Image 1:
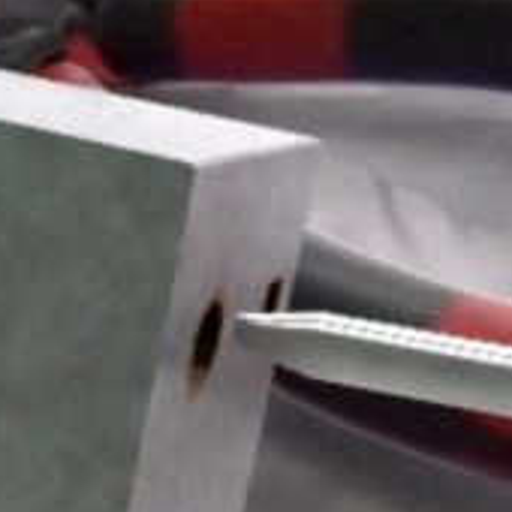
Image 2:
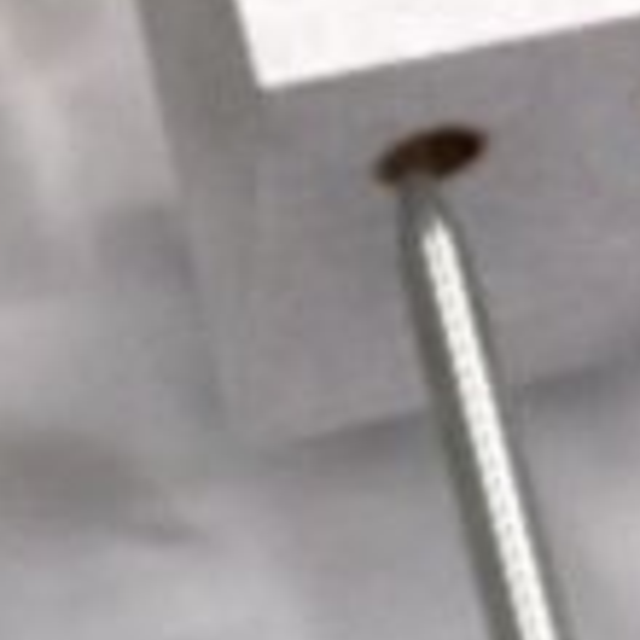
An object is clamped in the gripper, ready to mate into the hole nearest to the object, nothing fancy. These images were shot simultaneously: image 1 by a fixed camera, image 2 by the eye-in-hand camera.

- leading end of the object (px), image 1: (238, 329)
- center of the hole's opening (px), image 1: (206, 343)
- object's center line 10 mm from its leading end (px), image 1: (368, 353)
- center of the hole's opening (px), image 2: (431, 157)
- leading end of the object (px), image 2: (414, 181)
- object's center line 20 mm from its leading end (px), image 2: (482, 445)
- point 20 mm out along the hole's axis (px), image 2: (507, 419)
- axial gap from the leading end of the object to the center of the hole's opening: 3 mm
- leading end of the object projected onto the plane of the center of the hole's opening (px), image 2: (404, 148)
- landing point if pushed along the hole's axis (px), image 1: (204, 320)
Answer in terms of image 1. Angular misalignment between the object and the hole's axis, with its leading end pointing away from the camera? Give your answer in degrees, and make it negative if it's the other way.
+3.0
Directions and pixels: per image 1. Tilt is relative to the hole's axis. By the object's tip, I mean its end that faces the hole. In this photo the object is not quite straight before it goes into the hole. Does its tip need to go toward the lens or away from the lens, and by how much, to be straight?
Toward the lens, 3.0°
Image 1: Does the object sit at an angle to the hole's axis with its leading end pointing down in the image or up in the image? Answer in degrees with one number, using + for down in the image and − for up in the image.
+3.6
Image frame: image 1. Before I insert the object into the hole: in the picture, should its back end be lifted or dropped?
Dropped
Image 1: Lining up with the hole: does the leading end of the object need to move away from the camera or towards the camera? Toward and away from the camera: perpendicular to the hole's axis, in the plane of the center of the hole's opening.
away
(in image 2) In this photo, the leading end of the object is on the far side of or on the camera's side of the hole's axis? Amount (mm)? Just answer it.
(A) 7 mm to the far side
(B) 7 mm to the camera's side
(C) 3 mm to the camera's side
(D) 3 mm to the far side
C
